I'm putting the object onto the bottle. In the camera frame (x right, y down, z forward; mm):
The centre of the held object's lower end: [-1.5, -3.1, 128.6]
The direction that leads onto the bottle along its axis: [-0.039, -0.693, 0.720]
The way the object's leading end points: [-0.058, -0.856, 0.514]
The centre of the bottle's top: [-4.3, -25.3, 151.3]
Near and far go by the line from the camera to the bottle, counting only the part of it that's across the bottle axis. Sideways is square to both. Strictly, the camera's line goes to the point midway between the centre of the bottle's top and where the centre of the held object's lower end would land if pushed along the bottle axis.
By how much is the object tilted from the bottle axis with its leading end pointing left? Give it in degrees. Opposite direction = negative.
1
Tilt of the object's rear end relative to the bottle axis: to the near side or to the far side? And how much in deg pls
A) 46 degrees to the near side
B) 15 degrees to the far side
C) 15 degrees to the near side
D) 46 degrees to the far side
B
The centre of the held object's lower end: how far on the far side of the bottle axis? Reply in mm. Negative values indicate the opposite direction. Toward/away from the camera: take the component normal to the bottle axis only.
0.3
